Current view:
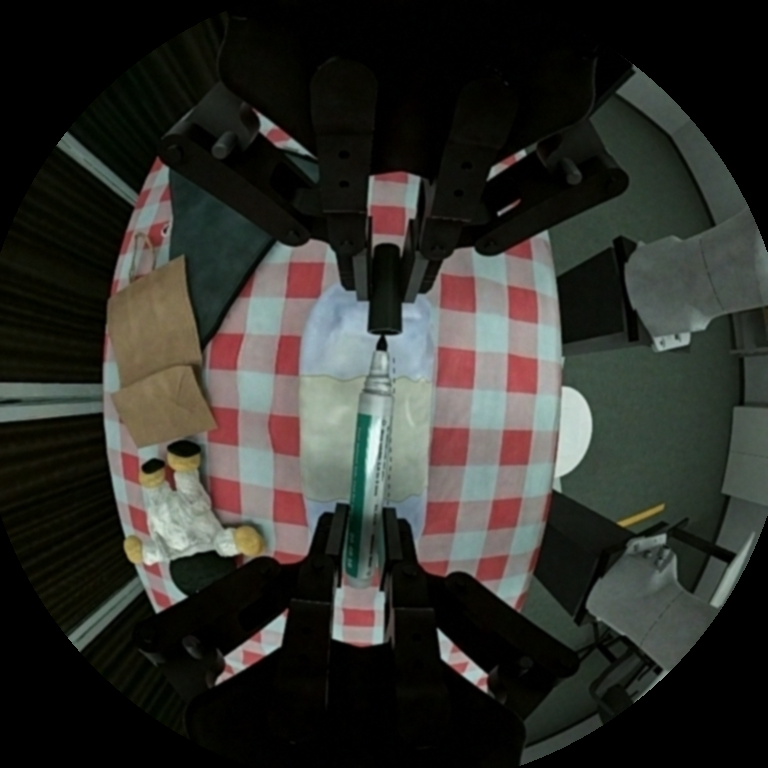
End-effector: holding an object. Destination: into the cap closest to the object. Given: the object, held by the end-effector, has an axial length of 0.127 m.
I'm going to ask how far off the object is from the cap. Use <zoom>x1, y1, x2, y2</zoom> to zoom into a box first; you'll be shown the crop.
<zoom>330, 280, 430, 380</zoom>
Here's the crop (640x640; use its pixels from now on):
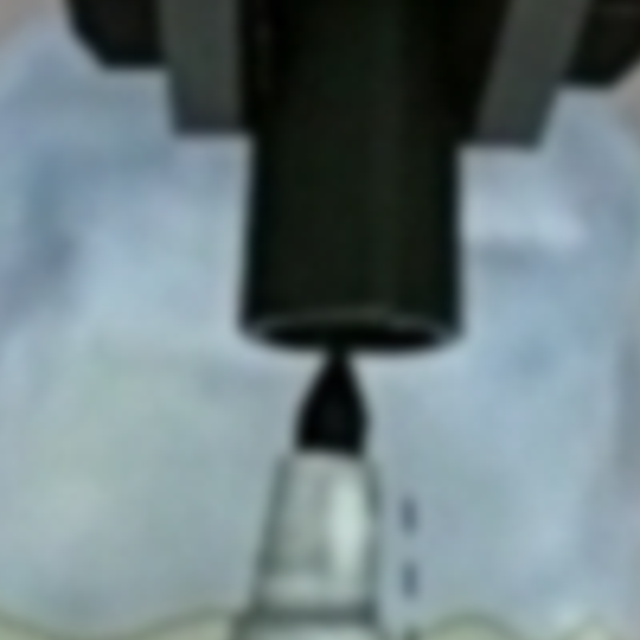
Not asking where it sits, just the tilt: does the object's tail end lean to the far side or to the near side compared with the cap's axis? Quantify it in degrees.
near side, 1 degree
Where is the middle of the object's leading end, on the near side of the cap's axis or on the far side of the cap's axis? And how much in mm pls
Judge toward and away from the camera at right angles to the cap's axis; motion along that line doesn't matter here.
Unclear from this view: probably between 10 mm to the near side and 1 mm to the far side. I'd look again from closer, or from another side.
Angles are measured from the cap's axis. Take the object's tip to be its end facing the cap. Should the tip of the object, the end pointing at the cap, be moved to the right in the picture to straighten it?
No
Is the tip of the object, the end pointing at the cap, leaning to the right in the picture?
Yes
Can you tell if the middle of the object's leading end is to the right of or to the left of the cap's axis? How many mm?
left, 1 mm
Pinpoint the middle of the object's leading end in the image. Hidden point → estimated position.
[339, 356]
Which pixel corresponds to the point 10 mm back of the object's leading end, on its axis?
[325, 495]
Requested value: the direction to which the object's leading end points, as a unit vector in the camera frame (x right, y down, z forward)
[0.10, -0.99, 0.03]
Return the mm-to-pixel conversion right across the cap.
13.9
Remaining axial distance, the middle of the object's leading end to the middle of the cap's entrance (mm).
2 mm
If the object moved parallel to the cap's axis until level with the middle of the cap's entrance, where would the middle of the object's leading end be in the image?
[340, 332]
